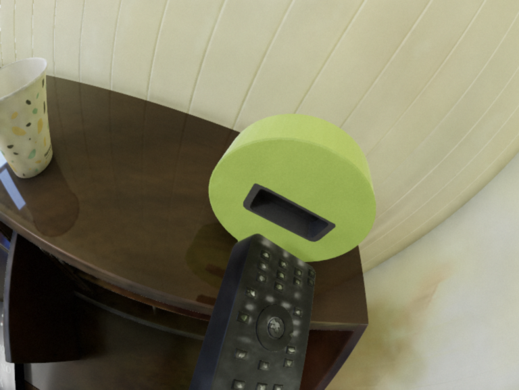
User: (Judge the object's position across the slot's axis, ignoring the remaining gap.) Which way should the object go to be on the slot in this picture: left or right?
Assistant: right
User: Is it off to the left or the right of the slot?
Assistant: left
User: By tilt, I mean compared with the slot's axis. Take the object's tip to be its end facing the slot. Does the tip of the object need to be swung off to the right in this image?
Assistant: Yes.
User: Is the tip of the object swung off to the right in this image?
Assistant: No.
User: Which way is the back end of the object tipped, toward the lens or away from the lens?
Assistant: Away from the lens
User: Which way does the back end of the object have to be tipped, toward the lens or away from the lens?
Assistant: Toward the lens
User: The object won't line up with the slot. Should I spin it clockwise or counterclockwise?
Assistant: Spin it 16.8° counterclockwise.
